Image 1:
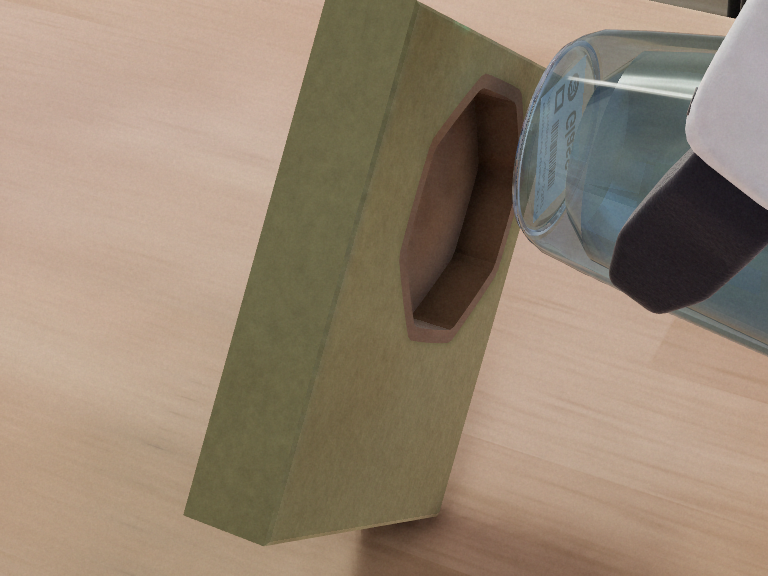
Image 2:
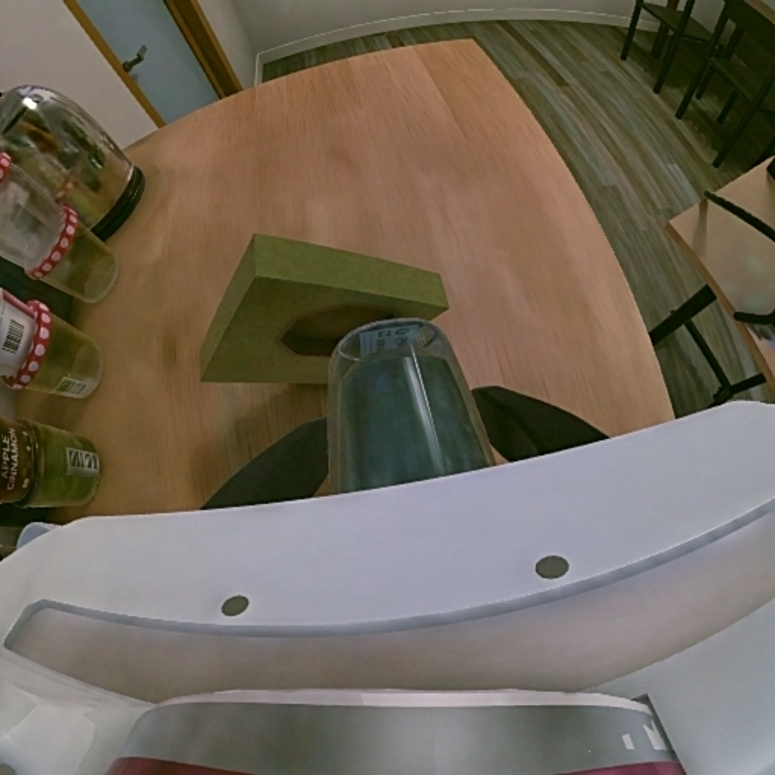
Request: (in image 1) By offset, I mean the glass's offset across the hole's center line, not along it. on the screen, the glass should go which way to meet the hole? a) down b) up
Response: a

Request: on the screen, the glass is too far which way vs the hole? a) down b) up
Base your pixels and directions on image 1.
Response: b

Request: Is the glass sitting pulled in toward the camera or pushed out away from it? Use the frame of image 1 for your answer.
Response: Pushed out away from the camera, 10.5 mm.

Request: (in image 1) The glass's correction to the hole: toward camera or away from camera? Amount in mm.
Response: Toward camera, 10.5 mm.

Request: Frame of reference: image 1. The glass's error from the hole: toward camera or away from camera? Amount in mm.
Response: Away from camera, 10.5 mm.
